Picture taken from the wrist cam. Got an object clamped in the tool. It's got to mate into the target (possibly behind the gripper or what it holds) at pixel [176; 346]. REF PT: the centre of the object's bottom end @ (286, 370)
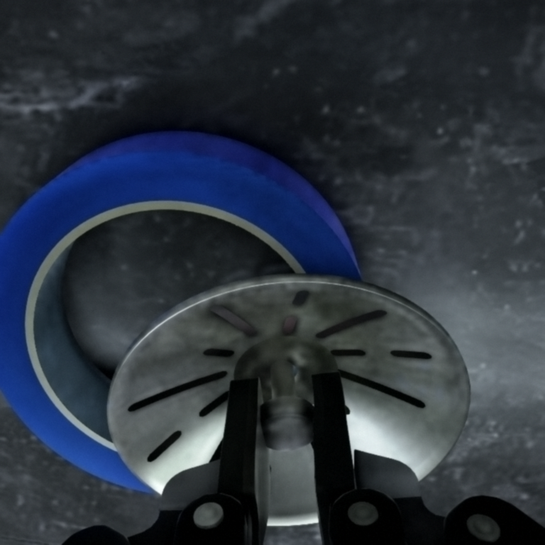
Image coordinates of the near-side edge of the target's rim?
(190, 210)
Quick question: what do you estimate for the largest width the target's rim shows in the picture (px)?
288 px
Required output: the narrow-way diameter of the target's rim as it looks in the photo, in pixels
246 px
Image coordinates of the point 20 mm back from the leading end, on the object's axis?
(291, 431)
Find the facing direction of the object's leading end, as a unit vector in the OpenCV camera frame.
[-0.04, -0.58, 0.81]
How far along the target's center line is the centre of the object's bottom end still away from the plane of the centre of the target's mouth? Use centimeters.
0.63 cm
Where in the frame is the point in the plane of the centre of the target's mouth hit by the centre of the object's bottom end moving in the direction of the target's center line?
(286, 358)
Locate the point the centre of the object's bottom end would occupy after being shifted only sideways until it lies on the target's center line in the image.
(172, 358)
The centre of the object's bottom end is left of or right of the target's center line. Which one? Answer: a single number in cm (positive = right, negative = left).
2.95
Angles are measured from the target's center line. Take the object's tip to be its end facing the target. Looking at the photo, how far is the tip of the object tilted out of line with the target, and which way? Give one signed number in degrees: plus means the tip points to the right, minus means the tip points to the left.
-4.8°
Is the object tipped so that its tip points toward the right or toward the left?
Its tip points toward the left.
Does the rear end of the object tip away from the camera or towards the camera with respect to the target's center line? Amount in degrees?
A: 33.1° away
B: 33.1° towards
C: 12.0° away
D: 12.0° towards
C
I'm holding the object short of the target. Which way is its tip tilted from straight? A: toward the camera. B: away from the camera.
A
